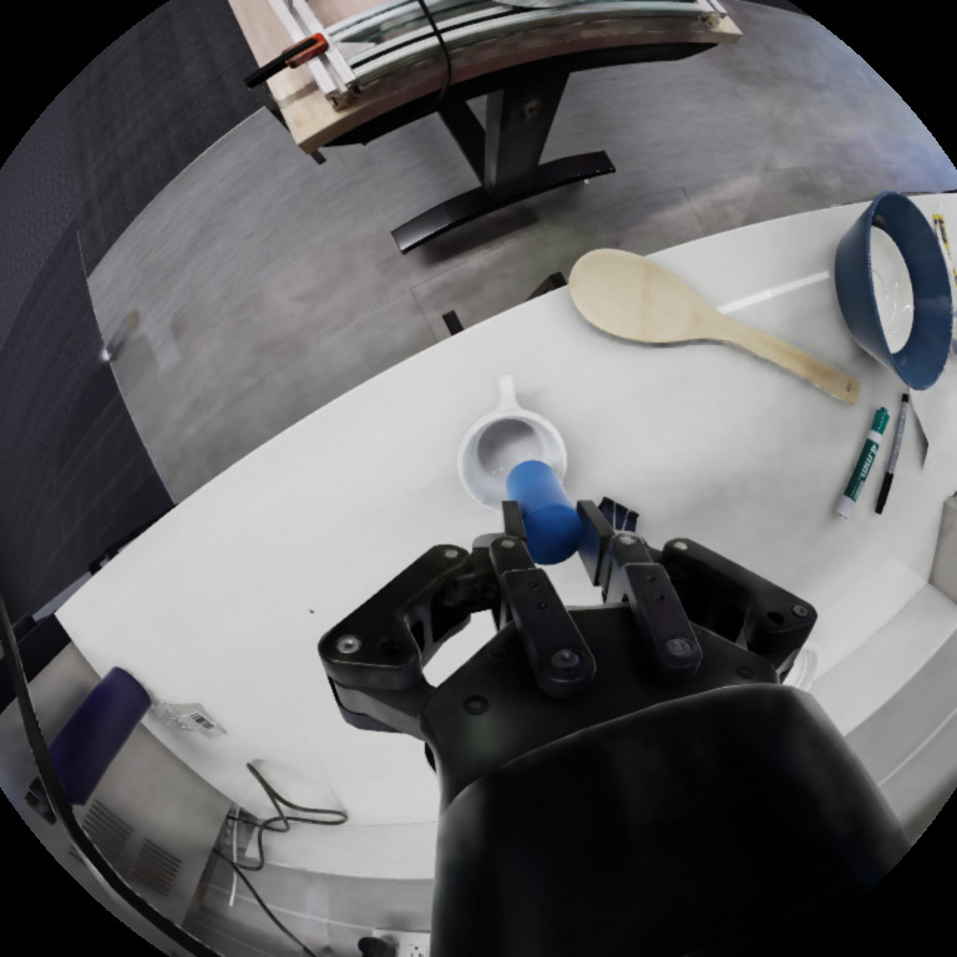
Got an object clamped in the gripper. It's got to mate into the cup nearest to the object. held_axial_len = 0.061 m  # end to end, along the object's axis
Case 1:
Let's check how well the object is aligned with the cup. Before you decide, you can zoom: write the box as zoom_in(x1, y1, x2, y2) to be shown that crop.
zoom_in(400, 380, 620, 600)
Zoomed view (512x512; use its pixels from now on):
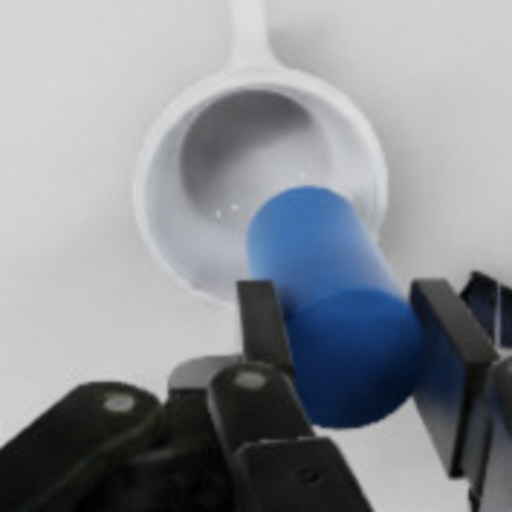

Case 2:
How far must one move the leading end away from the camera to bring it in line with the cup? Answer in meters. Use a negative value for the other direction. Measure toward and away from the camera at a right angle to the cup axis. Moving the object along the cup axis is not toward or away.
-0.0117
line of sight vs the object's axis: 22.1°
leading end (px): (305, 243)
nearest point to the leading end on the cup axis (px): (265, 207)
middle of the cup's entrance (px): (263, 200)
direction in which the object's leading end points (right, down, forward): [-0.01, -0.34, 0.94]

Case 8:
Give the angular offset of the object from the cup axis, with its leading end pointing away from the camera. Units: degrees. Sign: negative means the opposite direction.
-1.4
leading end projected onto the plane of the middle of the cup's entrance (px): (303, 236)
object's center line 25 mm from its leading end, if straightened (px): (319, 281)

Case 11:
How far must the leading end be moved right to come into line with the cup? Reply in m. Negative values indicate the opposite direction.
-0.0066

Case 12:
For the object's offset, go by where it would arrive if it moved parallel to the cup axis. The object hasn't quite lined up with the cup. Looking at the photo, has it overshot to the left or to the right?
It has overshot to the right.
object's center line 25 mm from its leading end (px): (320, 284)
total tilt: 1.5°
